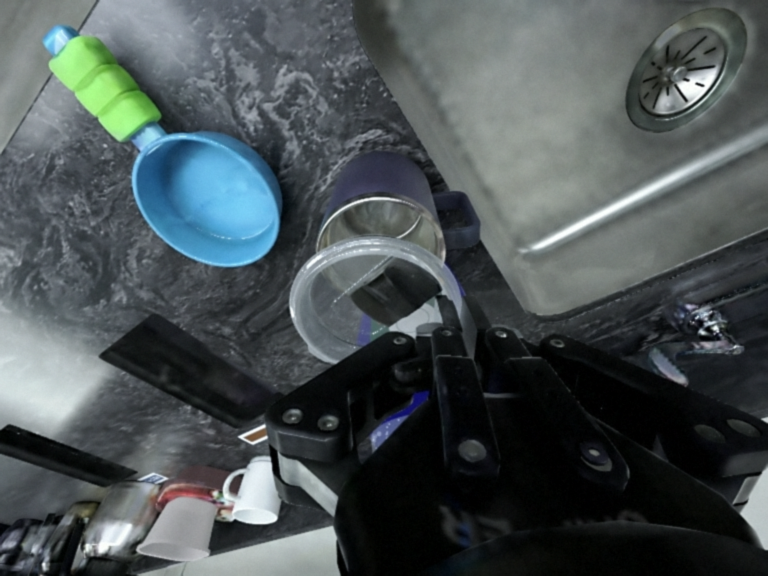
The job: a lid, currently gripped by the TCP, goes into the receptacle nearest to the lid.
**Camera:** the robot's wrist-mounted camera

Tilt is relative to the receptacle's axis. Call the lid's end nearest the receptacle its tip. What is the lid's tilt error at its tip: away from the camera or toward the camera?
The tip is off by 1.9° away from the camera.
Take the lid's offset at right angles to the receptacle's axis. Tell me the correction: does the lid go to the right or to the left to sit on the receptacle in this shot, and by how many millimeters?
To the right, 1.8 millimeters
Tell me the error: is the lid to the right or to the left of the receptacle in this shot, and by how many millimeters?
To the left, 1.8 millimeters
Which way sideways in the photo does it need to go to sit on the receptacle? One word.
right
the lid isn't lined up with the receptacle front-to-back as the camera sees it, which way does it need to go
back, away from the camera
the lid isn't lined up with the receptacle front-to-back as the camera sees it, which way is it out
forward, toward the camera
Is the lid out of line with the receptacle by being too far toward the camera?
Yes
